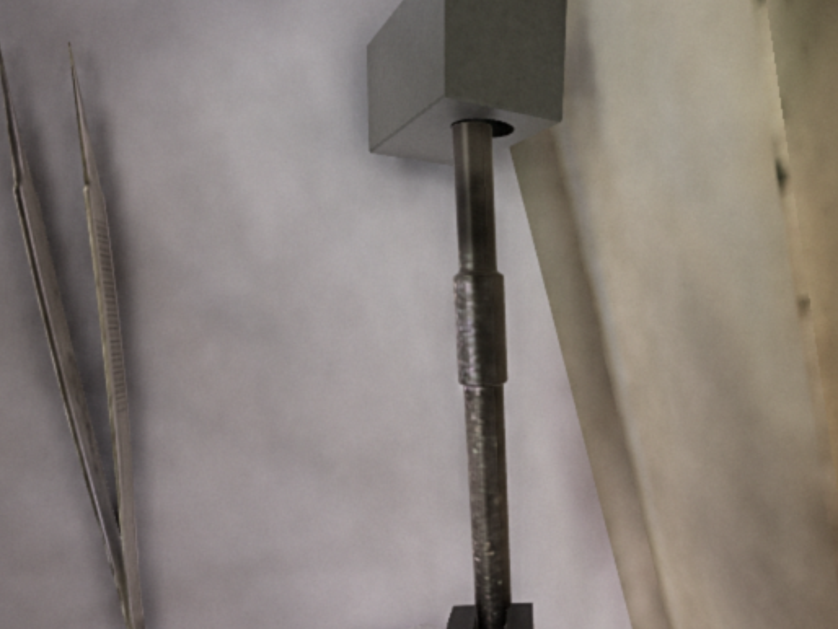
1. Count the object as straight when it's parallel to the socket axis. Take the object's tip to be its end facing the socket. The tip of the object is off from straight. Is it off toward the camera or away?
toward
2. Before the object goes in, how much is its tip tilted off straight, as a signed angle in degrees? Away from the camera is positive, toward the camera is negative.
-2°
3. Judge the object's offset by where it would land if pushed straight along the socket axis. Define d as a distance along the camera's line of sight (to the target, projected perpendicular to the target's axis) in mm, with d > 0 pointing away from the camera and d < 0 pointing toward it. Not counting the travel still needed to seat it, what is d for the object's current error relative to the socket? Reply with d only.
-6
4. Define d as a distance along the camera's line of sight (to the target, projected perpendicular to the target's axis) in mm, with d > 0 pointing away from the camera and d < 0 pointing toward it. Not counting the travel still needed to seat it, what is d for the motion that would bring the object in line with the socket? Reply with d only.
6
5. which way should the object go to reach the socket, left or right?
right
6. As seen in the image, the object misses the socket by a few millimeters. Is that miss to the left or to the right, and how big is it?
To the left, 2 mm
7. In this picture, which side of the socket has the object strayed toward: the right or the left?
It has strayed toward the left.
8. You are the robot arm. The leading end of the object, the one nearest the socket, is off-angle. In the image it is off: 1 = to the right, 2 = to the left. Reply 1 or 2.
2
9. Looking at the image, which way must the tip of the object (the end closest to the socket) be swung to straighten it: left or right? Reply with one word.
right
